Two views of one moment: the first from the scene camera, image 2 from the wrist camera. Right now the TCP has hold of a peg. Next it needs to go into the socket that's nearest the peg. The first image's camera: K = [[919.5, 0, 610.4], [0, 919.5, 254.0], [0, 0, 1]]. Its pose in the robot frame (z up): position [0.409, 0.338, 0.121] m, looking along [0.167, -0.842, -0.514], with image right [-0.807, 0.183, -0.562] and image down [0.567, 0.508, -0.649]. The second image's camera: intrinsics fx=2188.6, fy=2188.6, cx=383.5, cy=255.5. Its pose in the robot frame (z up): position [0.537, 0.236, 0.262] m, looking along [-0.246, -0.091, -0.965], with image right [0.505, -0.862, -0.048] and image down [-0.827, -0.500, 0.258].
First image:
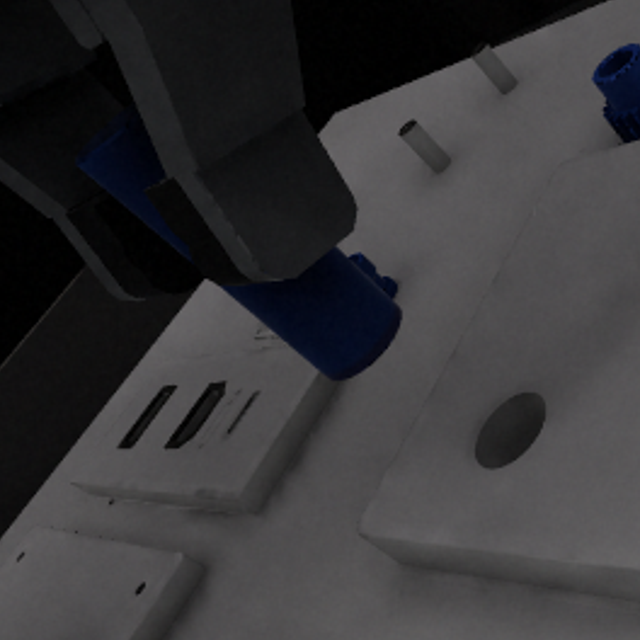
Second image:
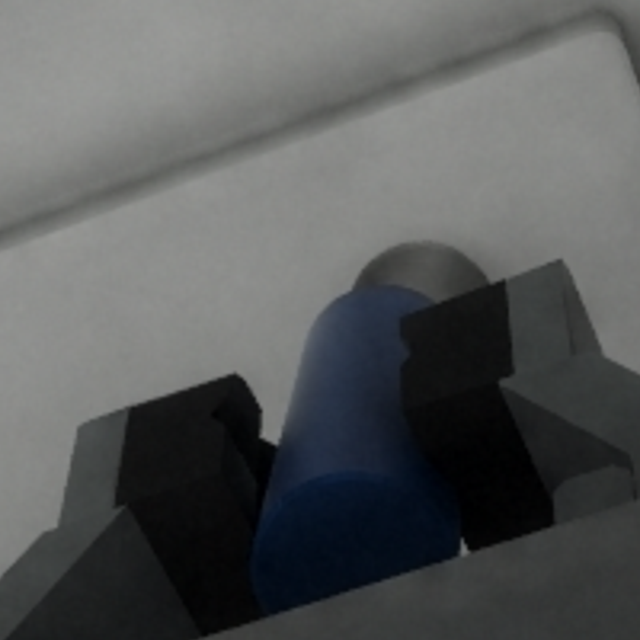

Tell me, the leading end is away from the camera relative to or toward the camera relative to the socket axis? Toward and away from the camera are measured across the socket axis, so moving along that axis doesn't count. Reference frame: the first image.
toward
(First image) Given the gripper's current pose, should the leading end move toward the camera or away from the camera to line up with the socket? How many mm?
3.0 mm away
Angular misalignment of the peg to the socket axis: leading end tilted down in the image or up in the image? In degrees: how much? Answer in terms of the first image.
1° down
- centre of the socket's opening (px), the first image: (509, 429)
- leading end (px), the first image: (365, 343)
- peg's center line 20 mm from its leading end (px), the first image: (277, 263)
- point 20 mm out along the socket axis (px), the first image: (439, 367)
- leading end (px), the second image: (384, 361)
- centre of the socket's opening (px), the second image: (422, 313)
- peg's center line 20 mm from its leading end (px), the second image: (373, 434)
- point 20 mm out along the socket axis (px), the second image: (416, 366)
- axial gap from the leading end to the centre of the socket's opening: 35.0 mm
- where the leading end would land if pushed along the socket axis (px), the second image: (399, 267)
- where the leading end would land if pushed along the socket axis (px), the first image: (498, 456)
